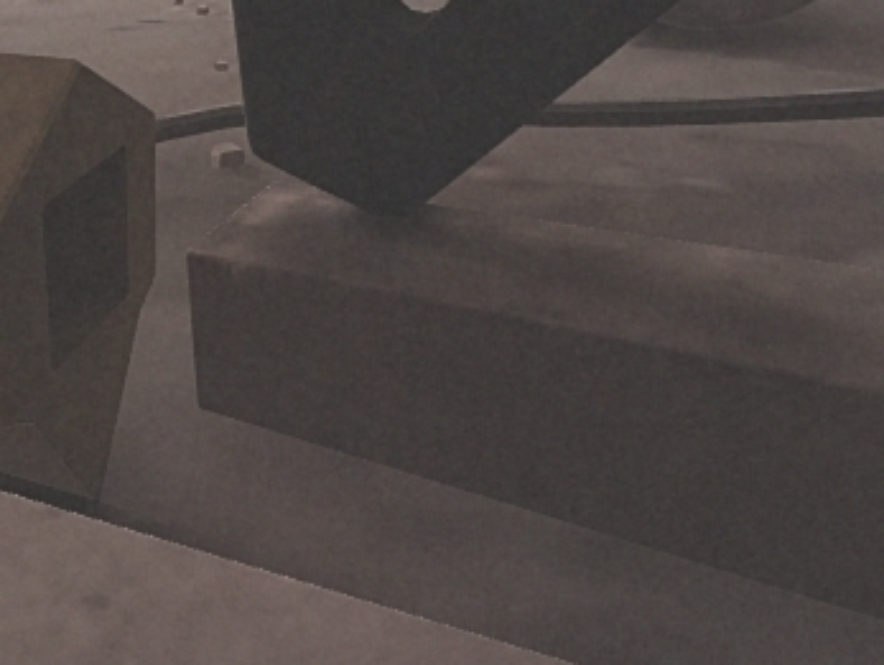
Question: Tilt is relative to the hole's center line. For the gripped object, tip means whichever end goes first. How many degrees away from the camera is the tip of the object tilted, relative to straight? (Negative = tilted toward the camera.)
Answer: 11°
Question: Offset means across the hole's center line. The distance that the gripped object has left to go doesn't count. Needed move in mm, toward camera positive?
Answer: 3.0 mm
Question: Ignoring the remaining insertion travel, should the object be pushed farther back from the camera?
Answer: No.
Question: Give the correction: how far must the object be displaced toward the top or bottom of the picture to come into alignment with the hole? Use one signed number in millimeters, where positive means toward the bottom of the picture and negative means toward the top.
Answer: -0.9 mm
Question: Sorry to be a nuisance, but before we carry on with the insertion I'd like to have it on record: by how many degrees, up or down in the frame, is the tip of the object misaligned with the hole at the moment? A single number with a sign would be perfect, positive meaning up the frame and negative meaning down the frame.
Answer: +2°
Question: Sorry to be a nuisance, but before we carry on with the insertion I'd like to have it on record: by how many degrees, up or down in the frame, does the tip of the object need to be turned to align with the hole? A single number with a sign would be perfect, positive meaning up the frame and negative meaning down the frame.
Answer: -2°
